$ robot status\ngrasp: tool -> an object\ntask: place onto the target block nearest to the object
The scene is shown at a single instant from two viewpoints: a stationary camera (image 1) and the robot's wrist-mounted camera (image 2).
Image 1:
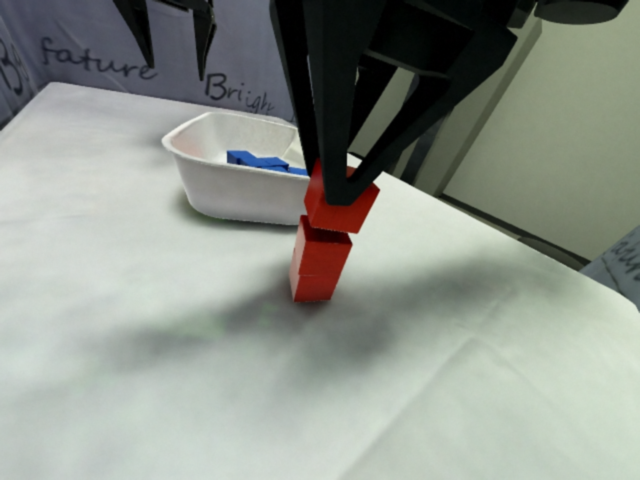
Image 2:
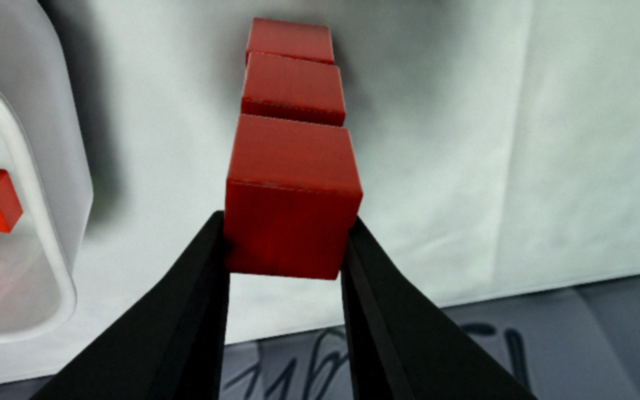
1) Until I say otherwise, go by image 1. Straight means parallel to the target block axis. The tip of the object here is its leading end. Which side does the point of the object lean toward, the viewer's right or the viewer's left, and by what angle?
The viewer's left, 5°

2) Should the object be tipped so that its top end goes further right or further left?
left

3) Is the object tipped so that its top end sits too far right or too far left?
right

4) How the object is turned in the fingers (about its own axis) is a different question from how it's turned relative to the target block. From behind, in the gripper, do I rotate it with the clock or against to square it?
against

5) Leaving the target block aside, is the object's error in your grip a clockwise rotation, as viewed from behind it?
Yes

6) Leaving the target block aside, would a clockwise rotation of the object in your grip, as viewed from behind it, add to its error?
Yes

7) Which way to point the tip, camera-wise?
Away from the camera.

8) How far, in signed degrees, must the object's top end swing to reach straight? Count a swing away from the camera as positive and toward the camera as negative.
-2°

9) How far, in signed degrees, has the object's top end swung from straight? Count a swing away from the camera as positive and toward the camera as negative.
+2°
